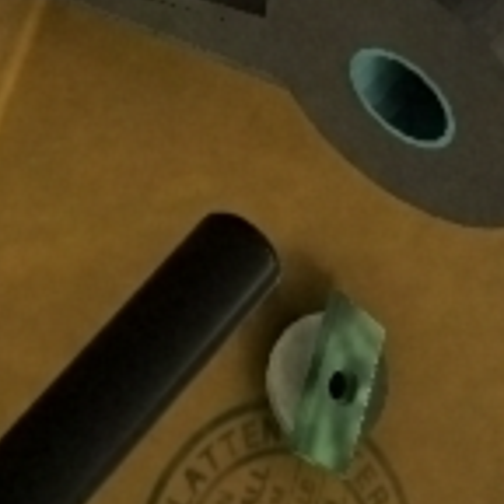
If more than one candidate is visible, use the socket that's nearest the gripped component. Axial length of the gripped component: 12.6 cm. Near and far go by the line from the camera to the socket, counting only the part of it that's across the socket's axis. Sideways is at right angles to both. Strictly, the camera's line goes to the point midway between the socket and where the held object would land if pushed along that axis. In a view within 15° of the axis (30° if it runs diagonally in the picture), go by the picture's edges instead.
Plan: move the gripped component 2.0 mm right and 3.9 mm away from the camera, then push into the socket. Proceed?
Not yet. That move goes the wrong way. Shift the gripped component 2.0 mm right and 3.9 mm toward the camera. Then push it straight in.
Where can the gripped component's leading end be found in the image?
(249, 240)
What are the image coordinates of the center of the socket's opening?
(401, 98)
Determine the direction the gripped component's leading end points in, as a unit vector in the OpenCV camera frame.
[0.61, -0.58, 0.55]
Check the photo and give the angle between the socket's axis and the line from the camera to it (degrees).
59
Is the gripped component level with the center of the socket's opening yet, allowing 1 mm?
No
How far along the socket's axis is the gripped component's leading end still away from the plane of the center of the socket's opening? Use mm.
23.8 mm
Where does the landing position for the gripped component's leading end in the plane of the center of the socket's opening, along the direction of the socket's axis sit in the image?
(376, 99)
